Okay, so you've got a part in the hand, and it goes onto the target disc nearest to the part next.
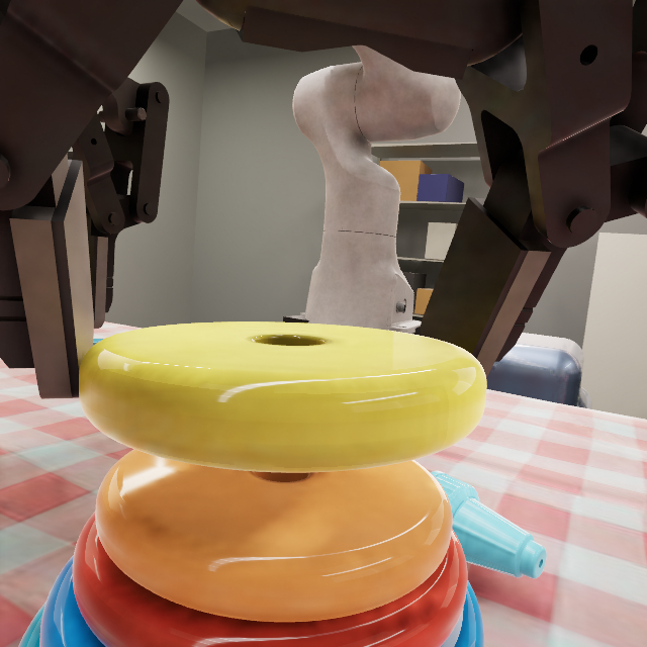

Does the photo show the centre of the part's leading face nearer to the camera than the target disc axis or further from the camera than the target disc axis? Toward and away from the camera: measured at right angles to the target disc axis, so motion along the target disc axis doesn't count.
Nearer
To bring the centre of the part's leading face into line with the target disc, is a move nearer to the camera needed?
No
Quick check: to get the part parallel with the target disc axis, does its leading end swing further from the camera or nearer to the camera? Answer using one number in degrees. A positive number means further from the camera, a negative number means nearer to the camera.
0.7
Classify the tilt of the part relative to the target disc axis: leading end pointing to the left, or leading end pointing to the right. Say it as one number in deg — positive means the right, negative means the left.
2.6
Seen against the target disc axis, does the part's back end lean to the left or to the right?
Left
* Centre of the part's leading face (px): (286, 407)
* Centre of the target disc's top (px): (281, 469)
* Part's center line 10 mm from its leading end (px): (288, 359)
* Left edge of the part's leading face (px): (103, 402)
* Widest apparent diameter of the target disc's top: 339 px
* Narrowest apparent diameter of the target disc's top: 140 px
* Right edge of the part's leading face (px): (464, 412)
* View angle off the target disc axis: 67.6°
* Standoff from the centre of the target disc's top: 24.3 mm
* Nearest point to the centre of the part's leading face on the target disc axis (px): (288, 377)
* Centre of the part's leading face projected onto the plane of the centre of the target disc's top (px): (277, 521)
